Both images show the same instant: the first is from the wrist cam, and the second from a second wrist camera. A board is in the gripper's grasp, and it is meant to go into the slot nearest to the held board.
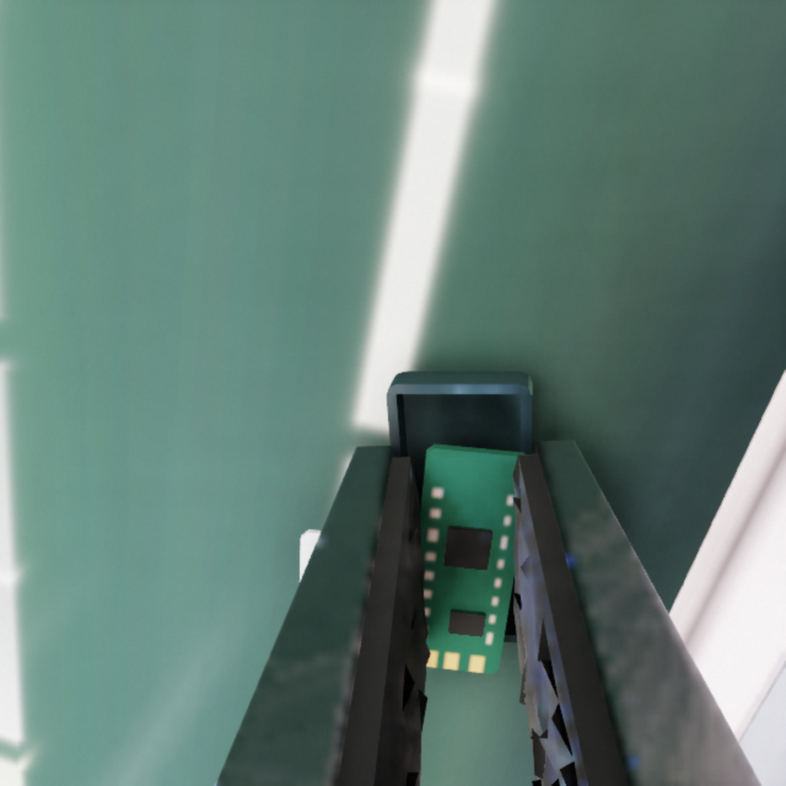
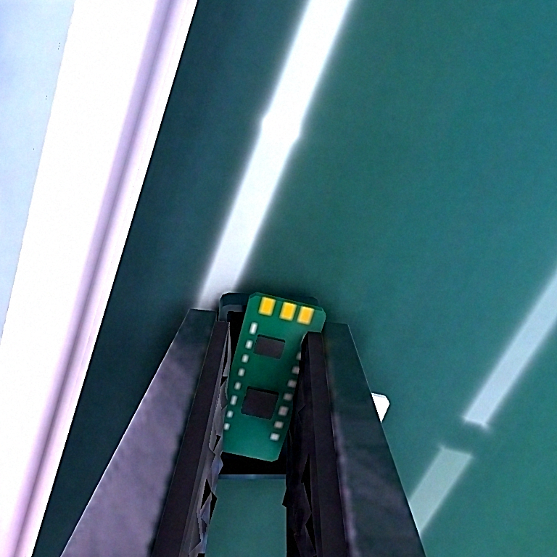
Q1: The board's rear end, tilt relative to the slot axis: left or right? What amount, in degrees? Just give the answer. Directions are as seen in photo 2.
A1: Left, 8°
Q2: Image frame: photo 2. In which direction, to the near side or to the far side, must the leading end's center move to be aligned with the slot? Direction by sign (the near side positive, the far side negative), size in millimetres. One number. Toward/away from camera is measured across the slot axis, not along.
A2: -4.5
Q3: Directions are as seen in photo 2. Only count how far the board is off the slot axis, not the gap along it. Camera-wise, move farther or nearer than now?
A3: Farther
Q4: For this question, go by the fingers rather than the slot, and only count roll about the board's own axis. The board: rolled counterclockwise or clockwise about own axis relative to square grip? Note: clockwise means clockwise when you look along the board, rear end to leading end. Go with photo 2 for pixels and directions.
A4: Clockwise
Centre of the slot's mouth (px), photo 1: (463, 521)
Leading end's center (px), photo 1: (464, 562)
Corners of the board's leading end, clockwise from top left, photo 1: (427, 442), (531, 452), (497, 667), (406, 657)
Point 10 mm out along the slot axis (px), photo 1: (451, 577)
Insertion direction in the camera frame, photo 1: [0.21, -0.37, 0.90]
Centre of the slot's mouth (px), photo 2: (262, 399)
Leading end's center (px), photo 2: (264, 380)
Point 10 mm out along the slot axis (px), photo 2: (268, 444)
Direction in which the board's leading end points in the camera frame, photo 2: [0.02, -0.42, 0.91]
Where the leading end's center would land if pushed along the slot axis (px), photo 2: (264, 375)
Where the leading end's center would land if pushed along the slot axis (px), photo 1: (465, 555)
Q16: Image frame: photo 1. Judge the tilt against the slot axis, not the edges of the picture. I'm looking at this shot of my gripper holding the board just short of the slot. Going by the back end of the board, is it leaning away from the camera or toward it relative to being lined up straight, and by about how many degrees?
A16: Toward the camera, 3°
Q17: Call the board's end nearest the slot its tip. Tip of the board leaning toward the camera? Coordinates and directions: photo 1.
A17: No
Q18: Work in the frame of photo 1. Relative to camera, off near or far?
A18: Far
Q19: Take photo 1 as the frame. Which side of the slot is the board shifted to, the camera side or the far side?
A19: The far side, 4.4 mm.
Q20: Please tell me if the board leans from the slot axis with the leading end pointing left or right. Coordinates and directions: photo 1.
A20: Left
